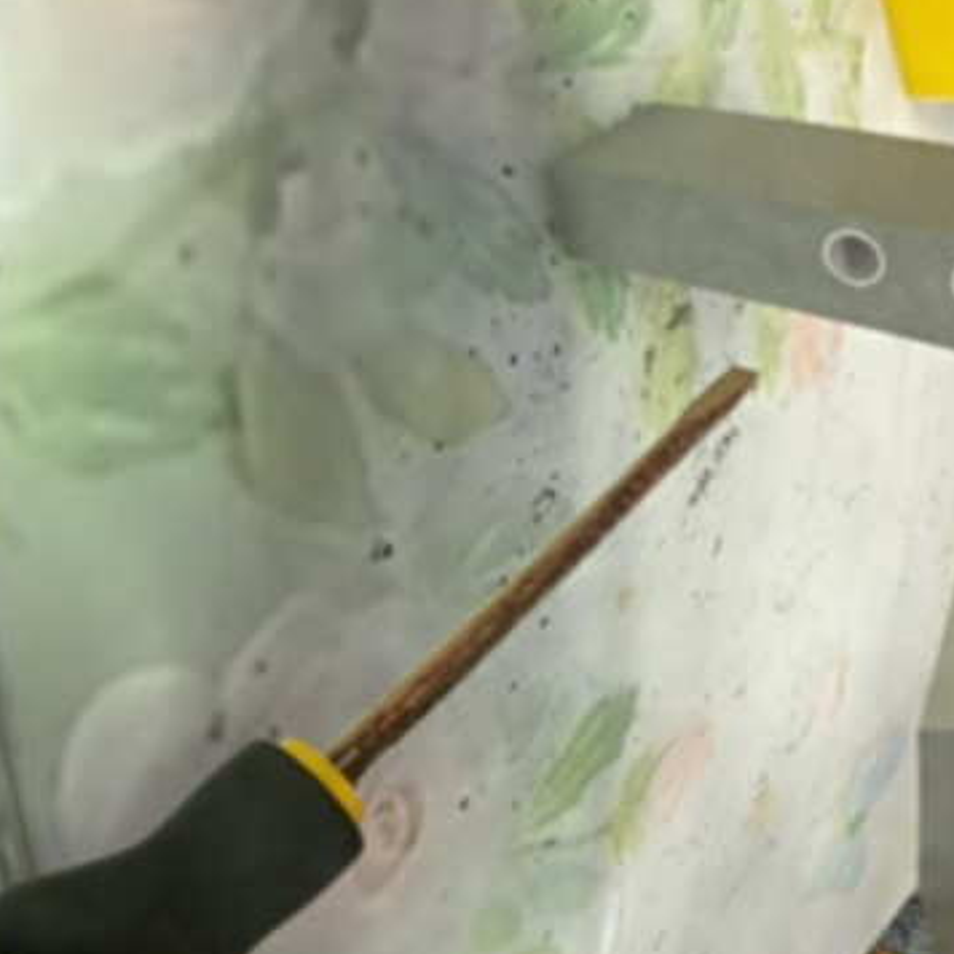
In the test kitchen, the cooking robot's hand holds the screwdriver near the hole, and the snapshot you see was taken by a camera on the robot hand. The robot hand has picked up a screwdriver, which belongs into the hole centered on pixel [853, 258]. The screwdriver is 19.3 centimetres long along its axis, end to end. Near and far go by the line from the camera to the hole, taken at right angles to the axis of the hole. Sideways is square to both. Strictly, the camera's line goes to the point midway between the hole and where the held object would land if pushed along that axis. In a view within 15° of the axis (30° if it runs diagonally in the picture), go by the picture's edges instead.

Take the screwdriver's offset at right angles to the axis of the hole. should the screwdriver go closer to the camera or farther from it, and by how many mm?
closer to the camera, 9.4 mm
